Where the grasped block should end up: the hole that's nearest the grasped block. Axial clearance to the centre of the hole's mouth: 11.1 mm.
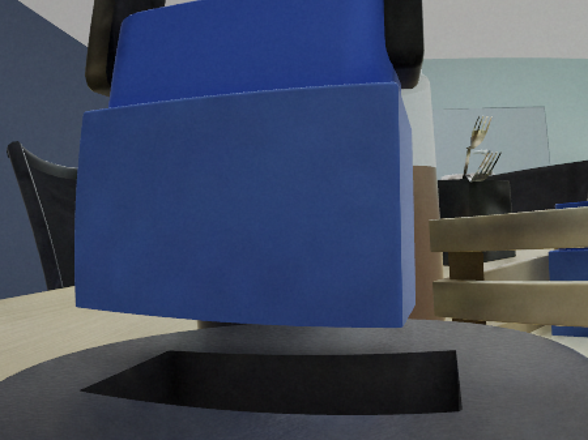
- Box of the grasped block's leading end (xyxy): [73, 295, 415, 327]
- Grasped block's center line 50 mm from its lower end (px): x=253, y=60
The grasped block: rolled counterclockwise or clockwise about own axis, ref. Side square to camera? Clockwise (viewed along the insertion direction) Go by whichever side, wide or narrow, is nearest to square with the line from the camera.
Clockwise
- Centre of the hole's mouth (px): x=274, y=378
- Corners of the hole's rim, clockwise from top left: x=77, y=390, x=169, y=350, x=456, y=349, x=462, y=411
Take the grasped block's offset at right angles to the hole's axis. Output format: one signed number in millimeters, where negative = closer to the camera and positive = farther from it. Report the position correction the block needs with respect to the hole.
-9.8
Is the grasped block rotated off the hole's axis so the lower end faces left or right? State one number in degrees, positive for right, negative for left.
-3.5
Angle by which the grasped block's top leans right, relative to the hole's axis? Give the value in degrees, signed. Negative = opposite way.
3.5
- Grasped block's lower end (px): x=247, y=310
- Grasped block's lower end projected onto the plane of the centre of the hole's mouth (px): x=253, y=365
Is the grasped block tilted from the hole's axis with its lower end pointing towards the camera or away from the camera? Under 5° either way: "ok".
ok
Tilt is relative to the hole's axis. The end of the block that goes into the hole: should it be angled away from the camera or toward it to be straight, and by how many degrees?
Away from the camera, 1.9°
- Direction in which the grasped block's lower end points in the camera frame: [0.02, 0.99, -0.12]
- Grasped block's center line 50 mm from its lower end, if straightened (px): x=238, y=57
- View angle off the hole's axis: 72.8°
